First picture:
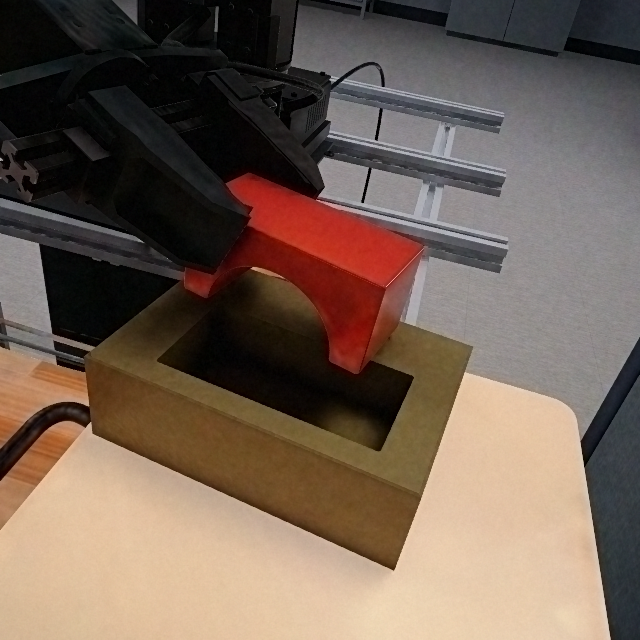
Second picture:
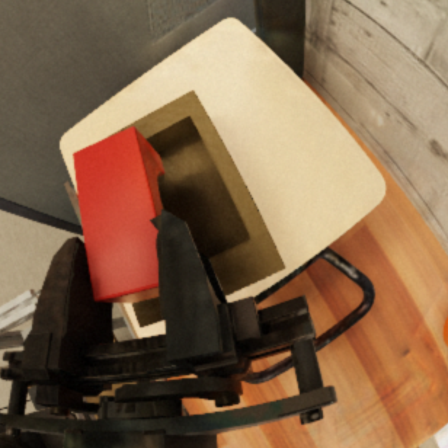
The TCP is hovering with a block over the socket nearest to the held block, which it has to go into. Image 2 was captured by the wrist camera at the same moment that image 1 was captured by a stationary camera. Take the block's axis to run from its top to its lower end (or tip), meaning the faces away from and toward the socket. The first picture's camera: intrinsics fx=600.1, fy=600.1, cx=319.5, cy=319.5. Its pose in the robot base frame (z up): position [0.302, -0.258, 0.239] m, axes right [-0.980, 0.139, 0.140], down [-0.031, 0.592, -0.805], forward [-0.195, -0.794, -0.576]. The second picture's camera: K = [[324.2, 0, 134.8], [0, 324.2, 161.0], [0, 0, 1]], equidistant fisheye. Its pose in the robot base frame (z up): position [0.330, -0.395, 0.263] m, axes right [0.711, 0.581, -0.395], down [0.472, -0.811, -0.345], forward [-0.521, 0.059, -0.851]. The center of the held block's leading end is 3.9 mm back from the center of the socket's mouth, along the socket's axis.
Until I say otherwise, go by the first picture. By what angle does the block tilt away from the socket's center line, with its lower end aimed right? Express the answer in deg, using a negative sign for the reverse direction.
-2

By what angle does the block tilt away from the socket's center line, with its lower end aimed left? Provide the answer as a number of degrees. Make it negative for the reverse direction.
2

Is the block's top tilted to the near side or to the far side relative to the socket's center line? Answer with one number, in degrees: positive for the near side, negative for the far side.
1

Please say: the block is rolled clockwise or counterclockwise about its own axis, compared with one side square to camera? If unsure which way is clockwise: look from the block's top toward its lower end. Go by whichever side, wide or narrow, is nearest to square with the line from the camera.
clockwise

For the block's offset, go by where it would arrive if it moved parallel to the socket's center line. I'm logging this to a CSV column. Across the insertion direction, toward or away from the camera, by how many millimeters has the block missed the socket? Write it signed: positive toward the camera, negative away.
-23.7

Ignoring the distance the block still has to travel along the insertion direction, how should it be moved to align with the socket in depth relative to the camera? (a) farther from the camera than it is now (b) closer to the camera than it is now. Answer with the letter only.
b

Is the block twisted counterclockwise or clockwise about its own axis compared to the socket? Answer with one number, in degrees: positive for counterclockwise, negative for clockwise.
-6

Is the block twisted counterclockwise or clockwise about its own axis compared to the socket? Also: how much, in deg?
6 deg clockwise
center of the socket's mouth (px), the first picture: (288, 368)
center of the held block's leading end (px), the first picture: (291, 308)
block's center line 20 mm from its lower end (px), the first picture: (301, 252)
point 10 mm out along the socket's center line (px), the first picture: (293, 340)
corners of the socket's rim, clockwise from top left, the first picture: (155, 360), (217, 303), (414, 376), (380, 452)
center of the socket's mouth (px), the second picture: (185, 188)
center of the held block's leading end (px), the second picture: (146, 227)
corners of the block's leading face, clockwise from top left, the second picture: (106, 178), (160, 156), (196, 286), (131, 303)
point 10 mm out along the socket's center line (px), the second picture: (179, 181)
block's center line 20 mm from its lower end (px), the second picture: (126, 216)
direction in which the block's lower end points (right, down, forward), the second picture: [0.41, 0.39, 0.83]
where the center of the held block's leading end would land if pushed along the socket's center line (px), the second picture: (150, 229)
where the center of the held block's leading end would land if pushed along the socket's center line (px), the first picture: (289, 318)
